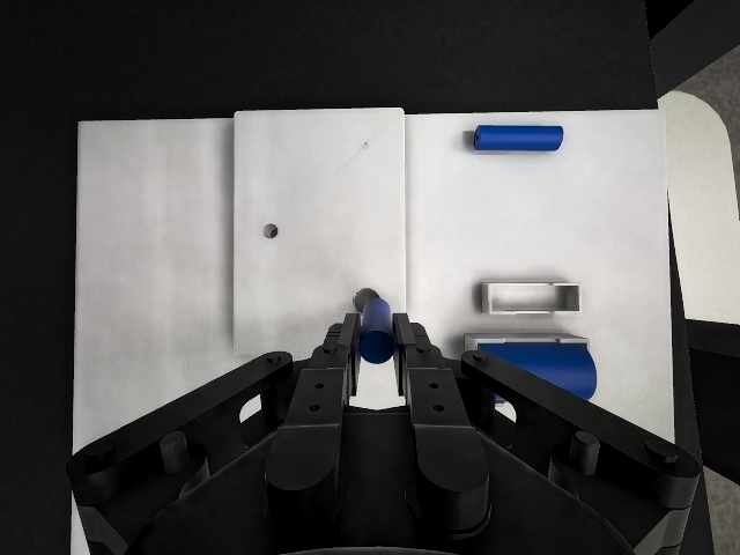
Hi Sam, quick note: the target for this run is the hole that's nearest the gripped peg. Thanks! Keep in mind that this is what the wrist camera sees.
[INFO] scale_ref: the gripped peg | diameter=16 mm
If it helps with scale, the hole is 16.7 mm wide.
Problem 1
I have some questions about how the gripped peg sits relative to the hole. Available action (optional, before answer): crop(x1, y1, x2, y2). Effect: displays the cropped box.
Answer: crop(320, 270, 440, 390)
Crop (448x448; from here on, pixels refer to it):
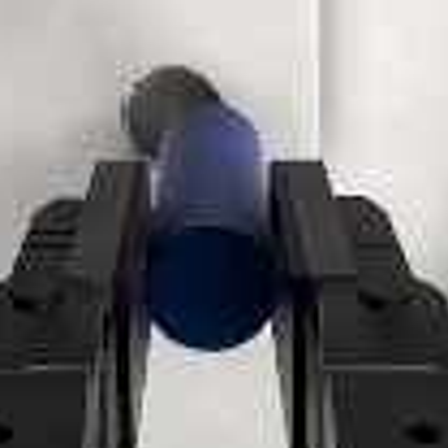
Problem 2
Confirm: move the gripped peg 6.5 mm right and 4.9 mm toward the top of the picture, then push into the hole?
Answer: No. That move goes the wrong way. Swing the gripped peg's back end 15 degrees toward the top of the picture, pivoting on its leading end. Move the gripped peg 6.5 mm left and 4.9 mm toward the top of the picture. Then guide it straight in.
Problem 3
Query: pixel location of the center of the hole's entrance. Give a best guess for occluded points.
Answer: (171, 119)
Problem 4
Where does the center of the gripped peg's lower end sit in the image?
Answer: (211, 152)
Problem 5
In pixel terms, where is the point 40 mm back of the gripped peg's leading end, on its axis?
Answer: (210, 259)
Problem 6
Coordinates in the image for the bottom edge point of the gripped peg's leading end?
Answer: (212, 201)
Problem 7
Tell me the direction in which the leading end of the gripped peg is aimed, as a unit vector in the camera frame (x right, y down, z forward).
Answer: [0.03, -0.23, 0.97]
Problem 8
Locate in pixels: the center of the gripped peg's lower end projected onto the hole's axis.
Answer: (170, 120)
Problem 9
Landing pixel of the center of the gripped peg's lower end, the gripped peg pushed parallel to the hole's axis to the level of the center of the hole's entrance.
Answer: (212, 150)
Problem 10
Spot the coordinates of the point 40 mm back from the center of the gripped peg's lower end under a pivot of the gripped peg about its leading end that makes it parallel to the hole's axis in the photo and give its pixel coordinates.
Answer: (209, 178)
